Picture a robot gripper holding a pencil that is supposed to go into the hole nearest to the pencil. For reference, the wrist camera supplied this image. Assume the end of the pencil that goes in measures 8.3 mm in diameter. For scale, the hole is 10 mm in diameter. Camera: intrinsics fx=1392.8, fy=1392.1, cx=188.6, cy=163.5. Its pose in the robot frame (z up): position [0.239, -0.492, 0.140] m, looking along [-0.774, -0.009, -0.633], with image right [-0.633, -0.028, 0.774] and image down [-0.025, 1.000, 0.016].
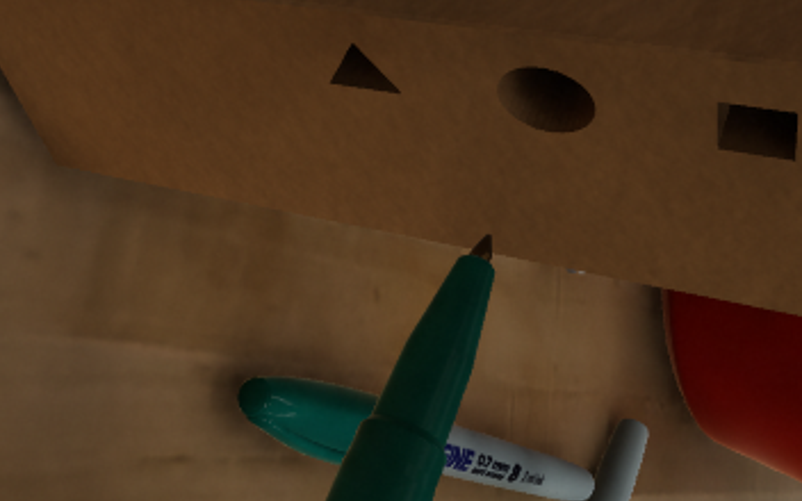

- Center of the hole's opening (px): (545, 100)
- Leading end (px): (489, 235)
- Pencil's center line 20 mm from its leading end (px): (409, 426)
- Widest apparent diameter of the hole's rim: 102 px
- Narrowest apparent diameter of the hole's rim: 60 px
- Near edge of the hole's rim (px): (556, 71)
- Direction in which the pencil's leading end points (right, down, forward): [0.43, -0.82, 0.38]
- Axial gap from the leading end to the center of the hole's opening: 19 mm
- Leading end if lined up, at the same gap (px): (488, 248)
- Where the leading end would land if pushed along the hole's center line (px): (546, 86)
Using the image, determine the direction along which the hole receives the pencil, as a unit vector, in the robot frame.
[-0.62, -0.79, 0.00]
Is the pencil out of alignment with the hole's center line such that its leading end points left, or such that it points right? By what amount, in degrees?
Right, 1 degree
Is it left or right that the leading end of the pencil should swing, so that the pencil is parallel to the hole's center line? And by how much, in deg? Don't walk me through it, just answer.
Left, 1 degree
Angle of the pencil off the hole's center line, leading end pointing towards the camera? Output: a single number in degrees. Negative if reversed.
6
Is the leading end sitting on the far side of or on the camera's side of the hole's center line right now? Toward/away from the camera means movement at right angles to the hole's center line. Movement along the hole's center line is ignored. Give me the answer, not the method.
Camera's side
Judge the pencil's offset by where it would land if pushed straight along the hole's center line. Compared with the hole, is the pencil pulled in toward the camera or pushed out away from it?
Pulled in
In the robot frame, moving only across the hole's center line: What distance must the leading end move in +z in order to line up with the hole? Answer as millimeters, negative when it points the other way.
-1
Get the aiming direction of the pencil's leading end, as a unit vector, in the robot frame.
[-0.55, -0.83, 0.08]
